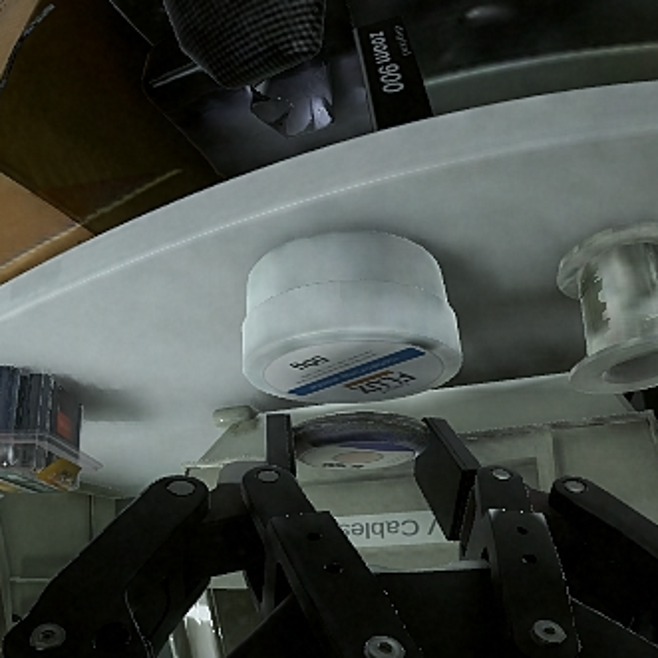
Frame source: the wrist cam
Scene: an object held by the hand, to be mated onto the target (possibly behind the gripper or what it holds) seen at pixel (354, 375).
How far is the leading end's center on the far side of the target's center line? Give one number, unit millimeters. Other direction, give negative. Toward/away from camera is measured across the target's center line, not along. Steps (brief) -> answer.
Leading end at [356, 423], target at [354, 375]
Gap along the axis ≈ 7.6 mm
Pushed straight on, it lands at [355, 399]
Its miss has a component of 22.9 px away from the camera
Scale that way ≈ 1.11 px/mm
Offset = 22.9 / 1.11 = 20.6 mm
Final answer: 20.6

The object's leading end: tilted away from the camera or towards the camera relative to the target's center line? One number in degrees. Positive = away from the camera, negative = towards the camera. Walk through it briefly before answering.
If it were straight, the object would be seen about 75° from end-on
It's seen about 73° from end-on
Its rear end leans 75 - 73 = 2° towards the camera, so its leading end points away from the camera
Final answer: 2

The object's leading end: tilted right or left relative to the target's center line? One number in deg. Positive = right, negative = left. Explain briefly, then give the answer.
Leading end at [356, 423]
10 mm back along its center line: [358, 455]
If it were straight, that would be at [358, 455]
The difference has a component of 0.4 px left
At about 3.37 px/mm, that's 0.4 / 3.37 = 0.1 mm
Its rear end leans asin(0.1 / 10) = 1° that way, so its leading end points right
Final answer: 1

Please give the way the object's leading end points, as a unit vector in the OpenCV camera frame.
[0.00, -0.96, 0.28]
